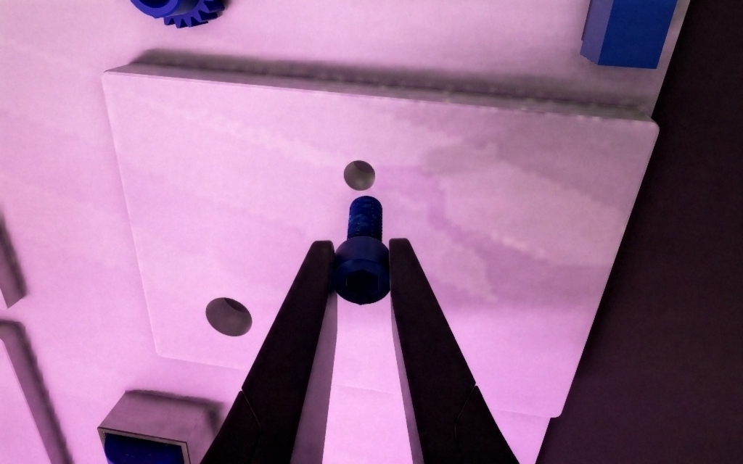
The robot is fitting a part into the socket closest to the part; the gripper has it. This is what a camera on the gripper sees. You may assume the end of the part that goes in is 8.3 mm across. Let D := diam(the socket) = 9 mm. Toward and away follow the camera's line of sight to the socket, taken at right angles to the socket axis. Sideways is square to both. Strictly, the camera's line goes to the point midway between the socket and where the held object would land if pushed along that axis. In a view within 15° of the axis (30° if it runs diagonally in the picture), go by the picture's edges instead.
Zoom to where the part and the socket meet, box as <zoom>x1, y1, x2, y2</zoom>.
<zoom>250, 140, 440, 330</zoom>
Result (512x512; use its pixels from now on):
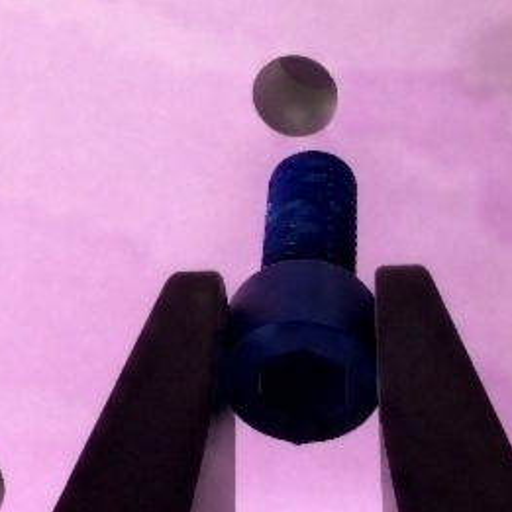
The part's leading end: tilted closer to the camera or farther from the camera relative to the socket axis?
Closer
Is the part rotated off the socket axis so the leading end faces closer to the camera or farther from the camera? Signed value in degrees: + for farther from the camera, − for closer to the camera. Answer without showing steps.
-5
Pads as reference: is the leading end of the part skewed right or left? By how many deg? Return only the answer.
1° right
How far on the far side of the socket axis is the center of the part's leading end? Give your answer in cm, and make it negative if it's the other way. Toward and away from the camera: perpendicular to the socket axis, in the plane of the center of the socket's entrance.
0.0
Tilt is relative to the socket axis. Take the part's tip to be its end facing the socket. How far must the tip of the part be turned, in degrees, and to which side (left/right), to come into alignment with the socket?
9 degrees, right
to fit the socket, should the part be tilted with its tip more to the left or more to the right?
right
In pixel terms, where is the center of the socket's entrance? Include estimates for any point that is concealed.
(295, 96)
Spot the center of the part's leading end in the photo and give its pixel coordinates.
(312, 184)
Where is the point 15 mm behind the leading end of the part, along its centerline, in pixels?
(306, 279)
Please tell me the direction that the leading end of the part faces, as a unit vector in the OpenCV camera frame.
[0.03, -0.58, 0.81]
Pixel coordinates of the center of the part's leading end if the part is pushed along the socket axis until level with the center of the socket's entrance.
(338, 116)
